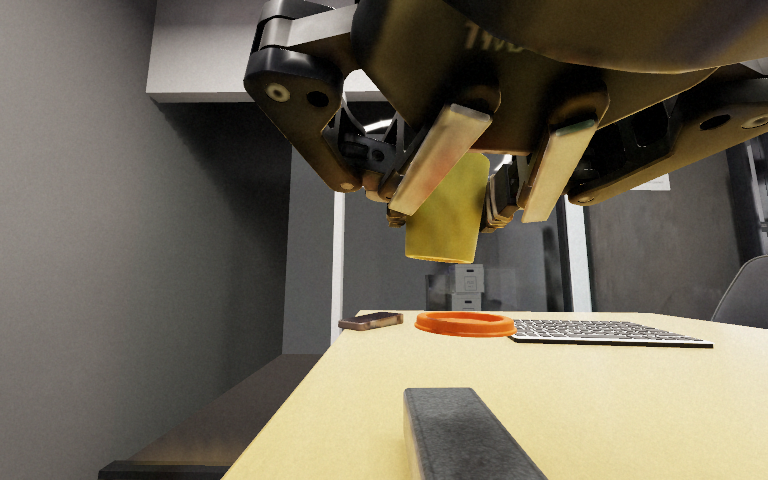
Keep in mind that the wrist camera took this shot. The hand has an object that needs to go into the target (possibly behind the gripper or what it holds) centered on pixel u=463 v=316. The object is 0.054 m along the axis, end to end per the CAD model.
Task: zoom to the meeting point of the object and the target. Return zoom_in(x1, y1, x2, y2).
zoom_in(340, 140, 550, 350)
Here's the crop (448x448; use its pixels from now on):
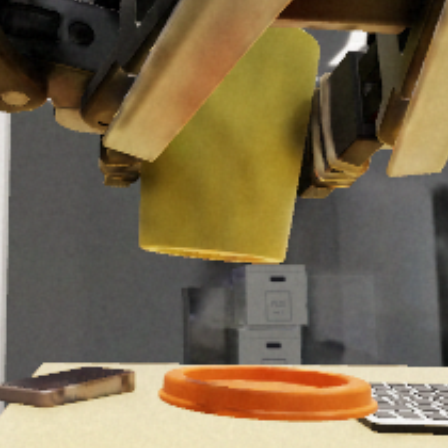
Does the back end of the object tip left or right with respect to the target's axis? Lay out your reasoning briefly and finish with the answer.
Bottom at (210, 255)
30 mm back along its center line: (220, 139)
If it were straight, that would be at (208, 139)
The difference has a component of 12.5 px right
At about 3.94 px/mm, that's 12.5 / 3.94 = 3.2 mm
Its back end leans asin(3.2 / 30) = 6° that way, so its bottom points left
=> Right
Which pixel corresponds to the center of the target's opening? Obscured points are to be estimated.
(263, 376)
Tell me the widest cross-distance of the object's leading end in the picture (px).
147
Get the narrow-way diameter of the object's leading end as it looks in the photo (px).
9
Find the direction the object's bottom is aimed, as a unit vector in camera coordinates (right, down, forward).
[-0.11, 0.99, -0.11]
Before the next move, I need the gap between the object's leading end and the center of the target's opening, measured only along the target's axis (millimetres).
30.0
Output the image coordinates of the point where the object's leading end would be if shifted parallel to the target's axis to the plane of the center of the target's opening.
(211, 377)
